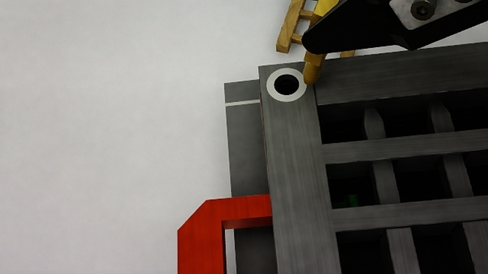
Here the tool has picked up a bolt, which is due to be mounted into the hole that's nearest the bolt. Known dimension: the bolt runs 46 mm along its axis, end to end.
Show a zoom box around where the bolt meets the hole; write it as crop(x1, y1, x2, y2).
crop(240, 10, 350, 120)
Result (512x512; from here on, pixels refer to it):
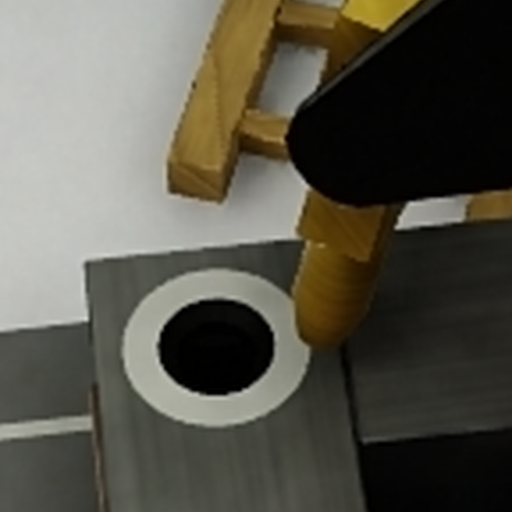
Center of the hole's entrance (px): (216, 346)
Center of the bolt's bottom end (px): (319, 335)
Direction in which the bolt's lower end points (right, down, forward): [-0.13, 0.63, 0.76]
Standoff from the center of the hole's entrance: 3.4 mm
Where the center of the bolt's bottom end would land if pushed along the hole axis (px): (318, 358)
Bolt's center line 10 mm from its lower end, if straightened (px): (321, 261)
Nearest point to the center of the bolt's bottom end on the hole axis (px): (215, 323)
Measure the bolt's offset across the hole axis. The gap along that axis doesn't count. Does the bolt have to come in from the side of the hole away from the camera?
No
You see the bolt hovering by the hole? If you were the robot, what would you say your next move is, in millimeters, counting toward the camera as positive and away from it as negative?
-1.3 mm
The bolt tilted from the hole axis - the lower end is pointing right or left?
Left
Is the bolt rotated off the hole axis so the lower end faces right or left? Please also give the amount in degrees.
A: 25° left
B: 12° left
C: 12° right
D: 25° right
B
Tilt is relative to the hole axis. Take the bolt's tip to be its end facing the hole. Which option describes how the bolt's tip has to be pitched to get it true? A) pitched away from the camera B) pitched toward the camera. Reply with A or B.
A
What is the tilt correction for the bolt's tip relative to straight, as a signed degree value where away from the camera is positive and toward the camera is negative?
+13°
